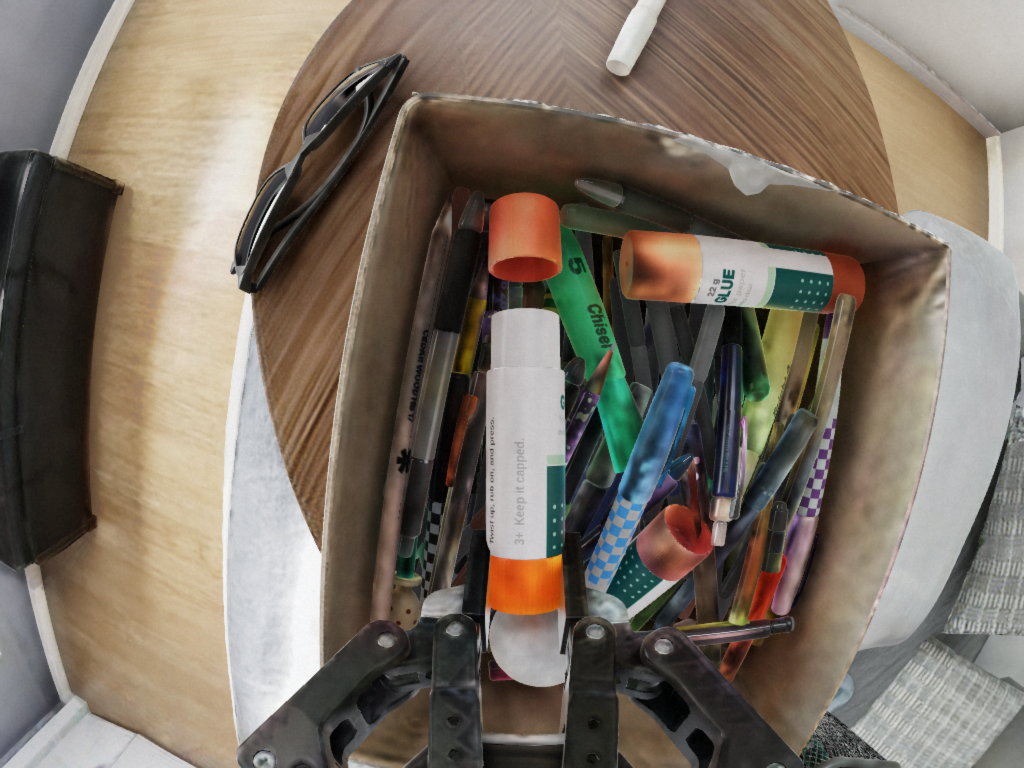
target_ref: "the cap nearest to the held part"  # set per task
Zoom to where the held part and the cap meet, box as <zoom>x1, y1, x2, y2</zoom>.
<zoom>350, 170, 740, 560</zoom>
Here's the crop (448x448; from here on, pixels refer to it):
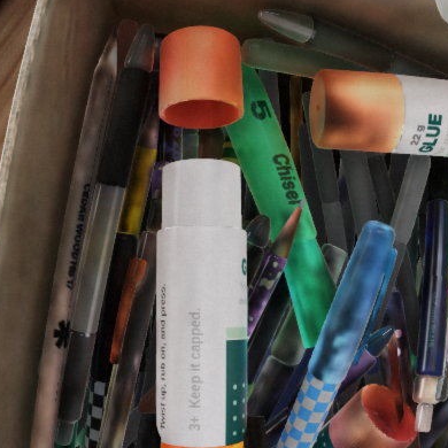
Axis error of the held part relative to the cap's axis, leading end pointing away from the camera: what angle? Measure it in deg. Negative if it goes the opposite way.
-1
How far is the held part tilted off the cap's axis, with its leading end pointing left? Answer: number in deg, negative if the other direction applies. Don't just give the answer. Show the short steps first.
Leading end at (201, 169)
50 mm back along its center line: (201, 337)
If it were straight, that would be at (203, 337)
The difference has a component of 1.3 px left
At about 3.45 px/mm, that's 1.3 / 3.45 = 0.4 mm
Its back end leans asin(0.4 / 50) = 0° that way
Answer: 0
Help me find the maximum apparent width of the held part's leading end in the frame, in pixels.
78 px
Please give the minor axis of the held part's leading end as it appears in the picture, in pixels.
20 px
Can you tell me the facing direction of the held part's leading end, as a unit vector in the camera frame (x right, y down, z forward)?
[0.00, -0.99, 0.13]
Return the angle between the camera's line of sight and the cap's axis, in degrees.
68°
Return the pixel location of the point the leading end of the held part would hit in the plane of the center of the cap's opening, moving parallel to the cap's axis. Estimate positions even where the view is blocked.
(200, 114)
